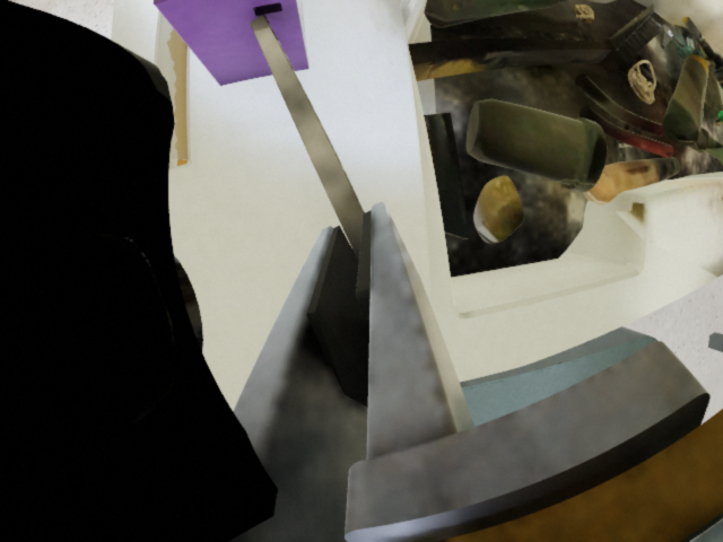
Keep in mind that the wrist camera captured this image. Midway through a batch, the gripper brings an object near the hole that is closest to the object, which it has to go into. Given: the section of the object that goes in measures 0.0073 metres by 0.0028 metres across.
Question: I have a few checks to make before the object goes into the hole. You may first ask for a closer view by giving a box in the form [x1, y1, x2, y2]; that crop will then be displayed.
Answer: [200, 0, 320, 120]
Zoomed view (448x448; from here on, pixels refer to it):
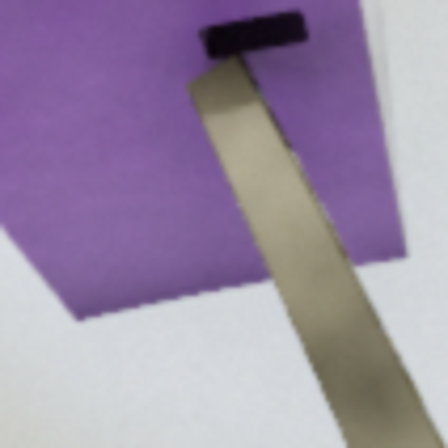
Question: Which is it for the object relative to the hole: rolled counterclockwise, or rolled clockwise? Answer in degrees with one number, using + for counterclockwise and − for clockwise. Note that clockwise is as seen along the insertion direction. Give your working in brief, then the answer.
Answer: Across its leading end, its midline runs from (189, 89) to (242, 57)
Matched to the hole, that would run from (186, 86) to (244, 61)
So it's rolled about 12° counterclockwise
=> 12
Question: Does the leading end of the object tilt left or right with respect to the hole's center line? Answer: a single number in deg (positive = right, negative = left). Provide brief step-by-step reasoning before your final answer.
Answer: Leading end at (215, 73)
30 mm back along its center line: (326, 303)
If it were straight, that would be at (230, 333)
The difference has a component of 98.6 px right
At about 11.22 px/mm, that's 98.6 / 11.22 = 8.8 mm
Its back end leans asin(8.8 / 30) = 17° that way, so its leading end points left
=> -17
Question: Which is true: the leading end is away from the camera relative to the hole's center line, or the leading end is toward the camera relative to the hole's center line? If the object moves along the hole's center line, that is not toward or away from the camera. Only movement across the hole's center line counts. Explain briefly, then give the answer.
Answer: Leading end at (215, 73), hole at (253, 34)
Gap along the axis ≈ 2.2 mm
Pushed straight in, it lands at (215, 56)
Its miss has a component of 18.4 px away from the camera
Scale that way ≈ 5.86 px/mm
Offset = 18.4 / 5.86 = 3.1 mm
=> away
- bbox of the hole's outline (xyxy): [196, 9, 309, 60]
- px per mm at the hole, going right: 10.5
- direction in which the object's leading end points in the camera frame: [-0.42, -0.90, -0.11]
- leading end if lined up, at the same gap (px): (254, 51)
